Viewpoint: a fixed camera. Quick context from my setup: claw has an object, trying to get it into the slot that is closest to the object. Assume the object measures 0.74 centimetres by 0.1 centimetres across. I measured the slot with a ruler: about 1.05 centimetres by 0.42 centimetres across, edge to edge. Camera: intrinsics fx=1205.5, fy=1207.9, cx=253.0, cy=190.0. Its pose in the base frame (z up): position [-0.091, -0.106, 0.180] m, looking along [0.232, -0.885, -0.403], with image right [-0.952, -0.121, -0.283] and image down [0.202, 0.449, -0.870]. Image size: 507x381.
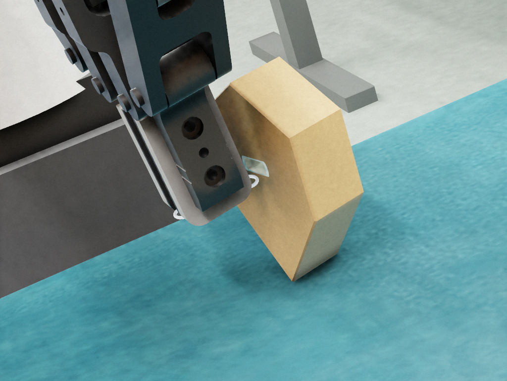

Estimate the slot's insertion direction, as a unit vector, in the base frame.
[-0.73, -0.69, 0.00]
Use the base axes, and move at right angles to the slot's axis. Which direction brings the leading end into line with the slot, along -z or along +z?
+z
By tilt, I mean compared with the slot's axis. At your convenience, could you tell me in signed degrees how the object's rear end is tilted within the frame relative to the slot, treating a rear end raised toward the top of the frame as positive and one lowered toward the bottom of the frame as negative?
+4°
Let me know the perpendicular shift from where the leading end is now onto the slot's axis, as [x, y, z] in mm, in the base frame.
[0.4, -0.4, 3.2]
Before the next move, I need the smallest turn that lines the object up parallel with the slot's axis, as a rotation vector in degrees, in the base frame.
[1, -1, 11]
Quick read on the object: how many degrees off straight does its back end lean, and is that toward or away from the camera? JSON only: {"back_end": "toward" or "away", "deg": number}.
{"back_end": "away", "deg": 10}
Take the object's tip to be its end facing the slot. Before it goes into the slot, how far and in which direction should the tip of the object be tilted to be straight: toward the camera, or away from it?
10° away from the camera
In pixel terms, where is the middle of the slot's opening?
[255, 166]
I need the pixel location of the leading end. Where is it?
[257, 177]
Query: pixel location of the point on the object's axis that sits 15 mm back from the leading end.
[213, 198]
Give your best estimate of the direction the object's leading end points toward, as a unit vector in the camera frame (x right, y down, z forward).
[0.86, -0.43, 0.28]
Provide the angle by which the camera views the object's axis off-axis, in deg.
73
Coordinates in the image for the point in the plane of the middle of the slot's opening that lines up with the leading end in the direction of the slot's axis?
[259, 175]
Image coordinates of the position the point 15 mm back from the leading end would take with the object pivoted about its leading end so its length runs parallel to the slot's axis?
[217, 200]
